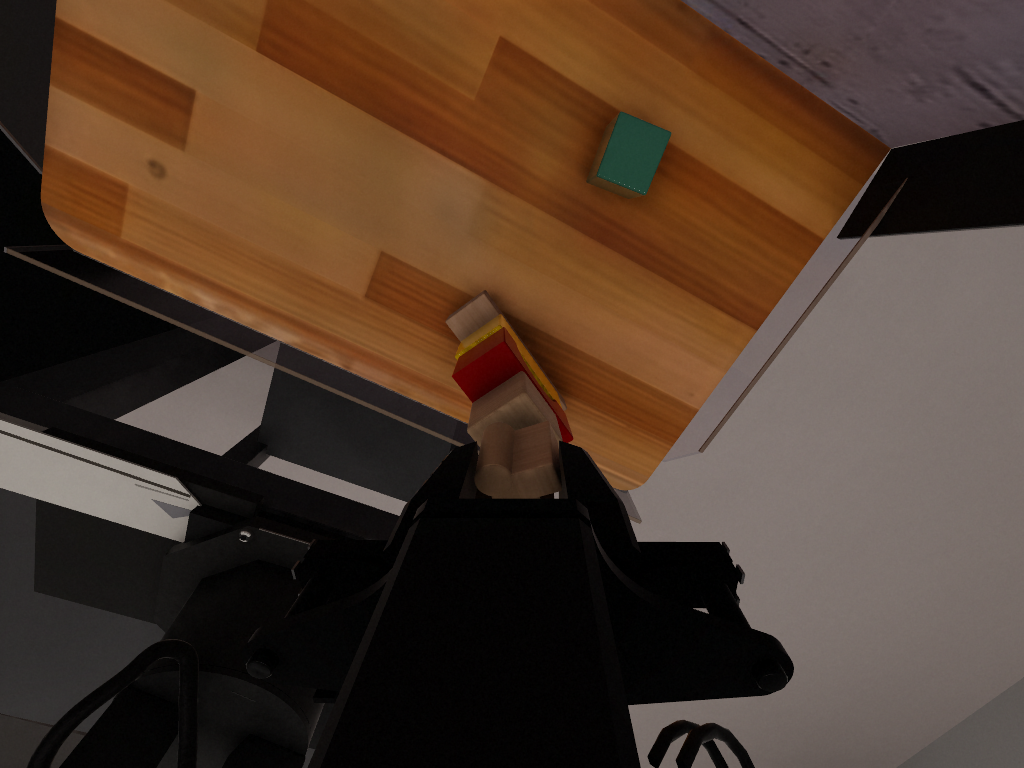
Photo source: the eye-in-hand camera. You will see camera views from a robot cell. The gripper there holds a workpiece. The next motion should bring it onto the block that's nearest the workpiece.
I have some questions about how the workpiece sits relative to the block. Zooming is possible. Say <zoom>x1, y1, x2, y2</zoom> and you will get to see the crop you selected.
<zoom>430, 360, 630, 560</zoom>
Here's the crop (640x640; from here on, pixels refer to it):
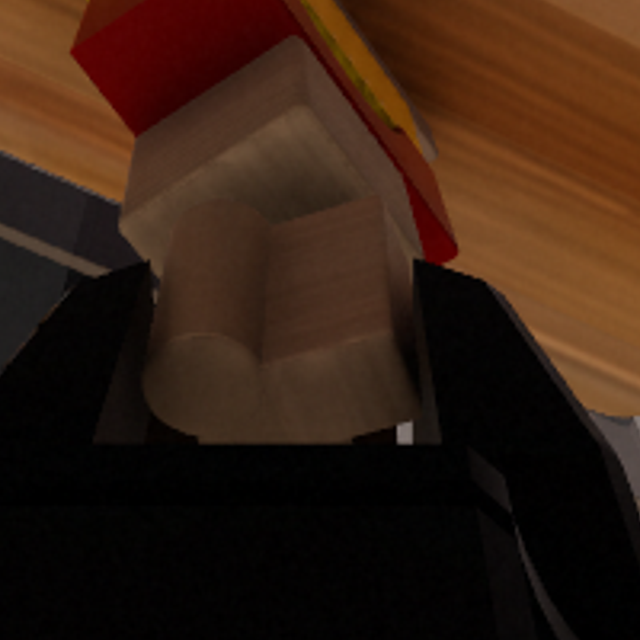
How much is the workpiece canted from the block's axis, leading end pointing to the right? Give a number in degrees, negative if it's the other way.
+3
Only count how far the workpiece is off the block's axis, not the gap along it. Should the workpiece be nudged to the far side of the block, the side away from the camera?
Yes
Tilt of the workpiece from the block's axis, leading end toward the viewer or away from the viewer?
toward
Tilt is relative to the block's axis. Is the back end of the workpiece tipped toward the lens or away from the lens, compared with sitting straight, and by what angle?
Away from the lens, 4°
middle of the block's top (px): x=273, y=252
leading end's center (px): x=286, y=296
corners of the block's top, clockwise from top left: x=112, y=228, x=305, y=105, x=431, y=275, x=244, y=387
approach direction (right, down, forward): [-0.01, -0.36, 0.93]
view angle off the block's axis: 29 degrees
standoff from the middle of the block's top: 14.7 mm
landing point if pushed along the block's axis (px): x=283, y=236
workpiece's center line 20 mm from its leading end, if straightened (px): x=292, y=399
